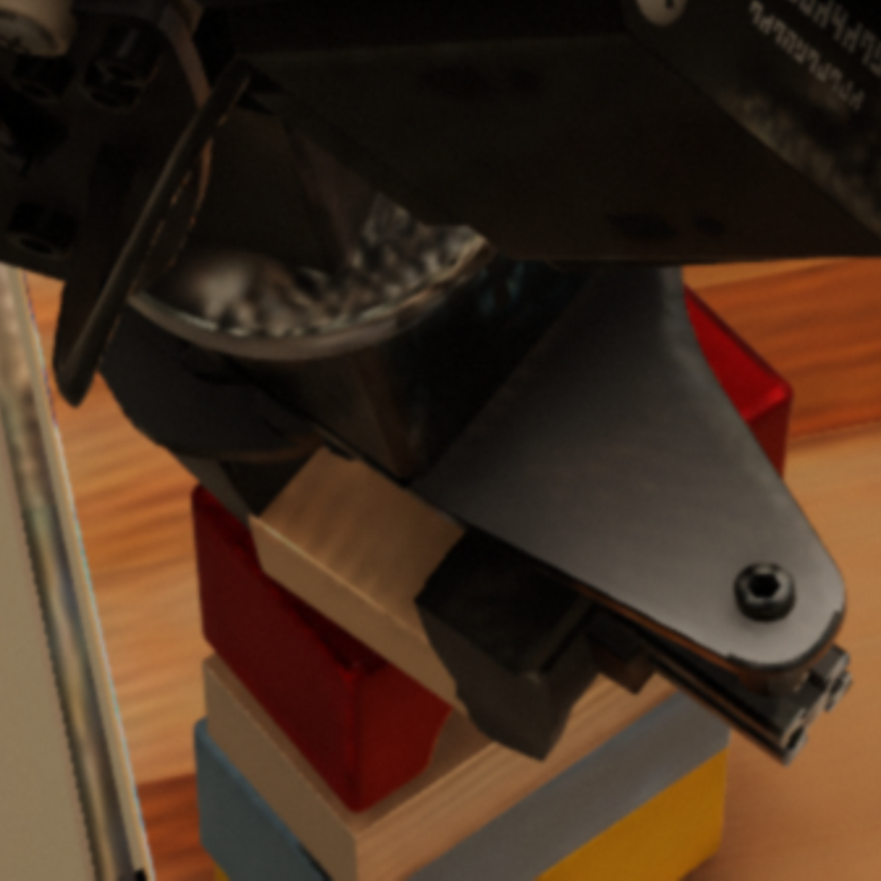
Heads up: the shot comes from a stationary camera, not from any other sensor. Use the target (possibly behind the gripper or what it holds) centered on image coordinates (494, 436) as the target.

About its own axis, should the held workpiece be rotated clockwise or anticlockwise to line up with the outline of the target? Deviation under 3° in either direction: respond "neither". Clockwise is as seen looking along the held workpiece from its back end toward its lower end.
clockwise
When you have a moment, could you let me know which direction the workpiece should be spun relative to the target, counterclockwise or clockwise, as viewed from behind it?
Clockwise
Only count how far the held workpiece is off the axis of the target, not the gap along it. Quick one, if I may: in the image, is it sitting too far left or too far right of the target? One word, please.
left
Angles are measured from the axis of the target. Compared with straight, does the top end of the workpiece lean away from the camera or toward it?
toward
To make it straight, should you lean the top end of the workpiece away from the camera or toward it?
away
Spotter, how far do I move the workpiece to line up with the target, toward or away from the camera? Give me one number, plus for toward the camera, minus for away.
-18.2 mm
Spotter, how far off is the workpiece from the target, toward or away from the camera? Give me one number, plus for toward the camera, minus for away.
+18.2 mm
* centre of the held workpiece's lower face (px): (456, 538)
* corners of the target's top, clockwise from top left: (182, 486), (624, 212), (800, 388), (353, 679)
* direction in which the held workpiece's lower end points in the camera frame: [0.06, 0.45, 0.89]
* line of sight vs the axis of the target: 35°
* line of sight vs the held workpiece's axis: 23°
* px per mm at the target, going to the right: 9.3
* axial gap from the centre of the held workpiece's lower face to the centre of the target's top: 7.5 mm
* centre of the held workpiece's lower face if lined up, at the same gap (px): (494, 396)
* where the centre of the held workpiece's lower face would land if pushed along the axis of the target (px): (456, 577)
